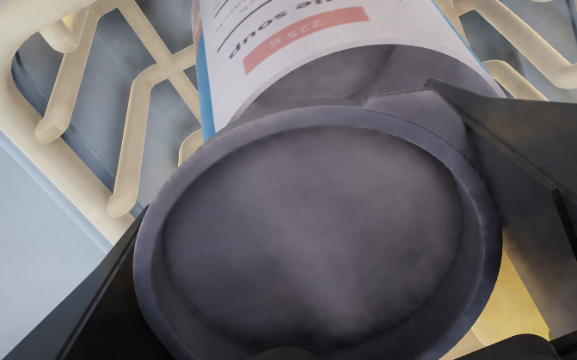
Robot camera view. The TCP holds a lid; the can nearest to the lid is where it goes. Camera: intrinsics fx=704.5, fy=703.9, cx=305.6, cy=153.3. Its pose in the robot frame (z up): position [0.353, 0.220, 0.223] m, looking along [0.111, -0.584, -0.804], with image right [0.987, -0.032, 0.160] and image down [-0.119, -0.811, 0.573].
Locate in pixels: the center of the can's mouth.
(366, 181)

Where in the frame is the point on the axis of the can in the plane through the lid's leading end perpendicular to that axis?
(373, 200)

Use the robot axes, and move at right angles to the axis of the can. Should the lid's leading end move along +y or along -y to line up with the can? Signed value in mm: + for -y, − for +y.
-7.2

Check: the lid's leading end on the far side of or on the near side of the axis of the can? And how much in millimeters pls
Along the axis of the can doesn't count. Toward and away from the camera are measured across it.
Far side, 4.4 mm

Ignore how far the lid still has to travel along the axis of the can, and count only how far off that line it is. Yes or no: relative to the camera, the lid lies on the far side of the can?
Yes

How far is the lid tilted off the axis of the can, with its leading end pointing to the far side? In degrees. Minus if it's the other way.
7.0

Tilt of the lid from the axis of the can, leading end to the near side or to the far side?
Far side

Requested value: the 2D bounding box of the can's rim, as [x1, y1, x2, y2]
[214, 43, 512, 288]

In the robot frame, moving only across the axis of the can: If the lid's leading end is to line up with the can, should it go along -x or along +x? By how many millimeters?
+x, 11.5 mm

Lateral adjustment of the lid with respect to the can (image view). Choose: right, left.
Right

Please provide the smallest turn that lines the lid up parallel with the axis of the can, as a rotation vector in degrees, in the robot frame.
[6, 3, 0]

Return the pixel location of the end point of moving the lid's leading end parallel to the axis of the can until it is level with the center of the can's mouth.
(309, 217)

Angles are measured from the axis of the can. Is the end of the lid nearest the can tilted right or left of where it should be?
right

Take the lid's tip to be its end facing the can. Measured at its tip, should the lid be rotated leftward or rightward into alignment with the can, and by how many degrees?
Leftward, 1.6°

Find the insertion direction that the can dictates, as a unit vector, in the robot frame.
[0.00, 0.00, -1.00]

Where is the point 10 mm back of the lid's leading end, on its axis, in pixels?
(320, 268)

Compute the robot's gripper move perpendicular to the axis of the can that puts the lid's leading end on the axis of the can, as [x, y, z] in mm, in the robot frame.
[11.5, 7.2, 0.0]

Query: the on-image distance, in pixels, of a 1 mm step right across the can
5.1

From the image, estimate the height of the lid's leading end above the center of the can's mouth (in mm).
5.9 mm
